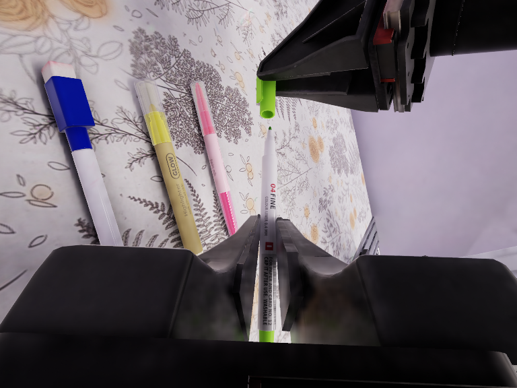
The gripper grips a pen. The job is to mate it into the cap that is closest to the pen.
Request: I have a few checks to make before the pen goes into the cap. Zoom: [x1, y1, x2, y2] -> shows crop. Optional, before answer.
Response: [220, 80, 320, 180]
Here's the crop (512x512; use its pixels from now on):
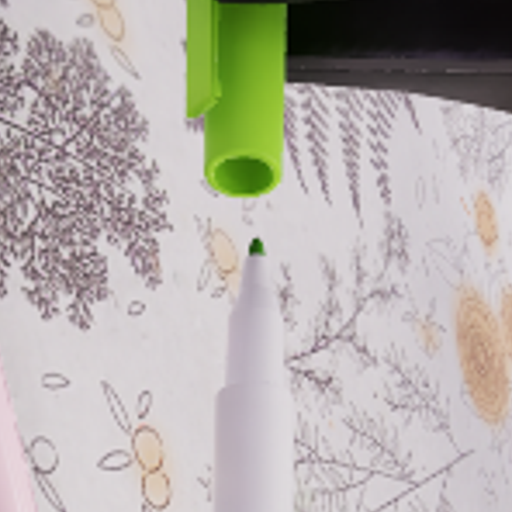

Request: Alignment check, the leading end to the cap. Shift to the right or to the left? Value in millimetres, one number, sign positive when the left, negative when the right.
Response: 2.1

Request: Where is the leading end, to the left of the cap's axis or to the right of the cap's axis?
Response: Right

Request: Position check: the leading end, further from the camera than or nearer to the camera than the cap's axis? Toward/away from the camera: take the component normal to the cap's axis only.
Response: Nearer

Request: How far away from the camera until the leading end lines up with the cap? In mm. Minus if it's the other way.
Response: 3.7

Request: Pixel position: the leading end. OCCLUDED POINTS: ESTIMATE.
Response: [257, 237]

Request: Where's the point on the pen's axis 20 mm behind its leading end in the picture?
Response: [254, 372]

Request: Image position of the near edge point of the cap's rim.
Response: [243, 156]

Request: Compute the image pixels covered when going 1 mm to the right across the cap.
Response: 7.1

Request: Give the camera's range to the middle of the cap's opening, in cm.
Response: 18.6 cm

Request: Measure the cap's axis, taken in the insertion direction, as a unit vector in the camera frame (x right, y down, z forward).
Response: [0.03, -0.96, 0.29]

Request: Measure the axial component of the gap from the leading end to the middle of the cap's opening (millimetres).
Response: 12.2

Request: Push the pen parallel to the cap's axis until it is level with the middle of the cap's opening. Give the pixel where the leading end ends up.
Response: [258, 159]
